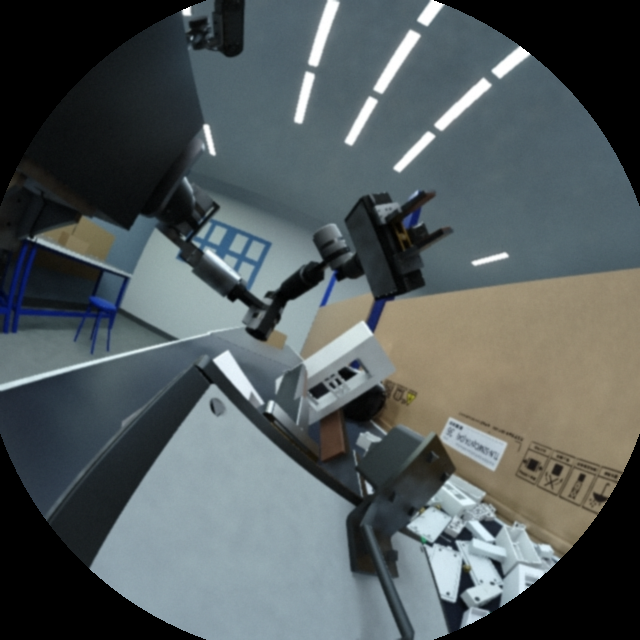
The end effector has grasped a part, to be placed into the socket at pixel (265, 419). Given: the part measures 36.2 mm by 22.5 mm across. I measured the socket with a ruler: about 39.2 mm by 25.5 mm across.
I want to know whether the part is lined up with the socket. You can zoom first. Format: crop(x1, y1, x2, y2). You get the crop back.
crop(240, 310, 450, 520)
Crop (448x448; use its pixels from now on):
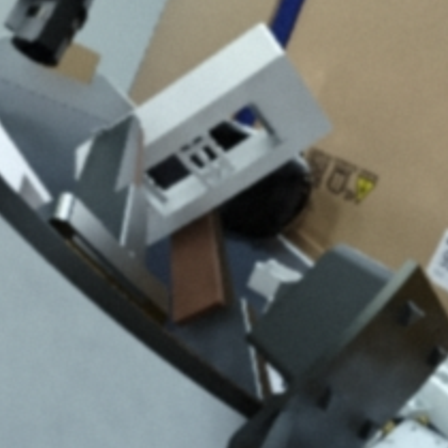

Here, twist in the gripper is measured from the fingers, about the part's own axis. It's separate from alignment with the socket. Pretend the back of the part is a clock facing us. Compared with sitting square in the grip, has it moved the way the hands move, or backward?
It has moved backward, 6°.

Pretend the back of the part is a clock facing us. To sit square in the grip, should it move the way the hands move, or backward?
It should move the way the hands move, 6°.

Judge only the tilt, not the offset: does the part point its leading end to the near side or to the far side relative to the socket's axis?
Far side

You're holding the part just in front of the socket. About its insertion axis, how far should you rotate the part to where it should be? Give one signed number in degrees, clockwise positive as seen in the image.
+13°

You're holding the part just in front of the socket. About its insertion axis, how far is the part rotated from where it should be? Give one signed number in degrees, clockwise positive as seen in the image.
-13°

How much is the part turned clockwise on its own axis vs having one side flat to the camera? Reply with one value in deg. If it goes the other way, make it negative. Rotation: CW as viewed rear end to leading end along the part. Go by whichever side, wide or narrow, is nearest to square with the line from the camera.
-32

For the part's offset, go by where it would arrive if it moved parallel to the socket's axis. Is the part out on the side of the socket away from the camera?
Yes

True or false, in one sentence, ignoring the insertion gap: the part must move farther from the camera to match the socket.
False, it must not move farther from the camera.

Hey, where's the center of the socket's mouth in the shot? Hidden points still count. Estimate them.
(53, 232)

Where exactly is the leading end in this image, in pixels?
(107, 202)

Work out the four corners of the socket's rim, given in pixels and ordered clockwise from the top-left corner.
(24, 172), (88, 258), (88, 296), (12, 200)

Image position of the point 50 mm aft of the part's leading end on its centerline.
(228, 125)

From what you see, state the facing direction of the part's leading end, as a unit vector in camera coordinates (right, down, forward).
[-0.81, 0.58, 0.12]

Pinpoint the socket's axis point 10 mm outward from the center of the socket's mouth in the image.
(79, 218)

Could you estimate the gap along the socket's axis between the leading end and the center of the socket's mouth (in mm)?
17.8 mm

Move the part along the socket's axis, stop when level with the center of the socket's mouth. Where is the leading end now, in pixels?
(65, 226)

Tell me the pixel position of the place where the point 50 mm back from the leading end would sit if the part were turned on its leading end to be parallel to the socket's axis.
(229, 125)
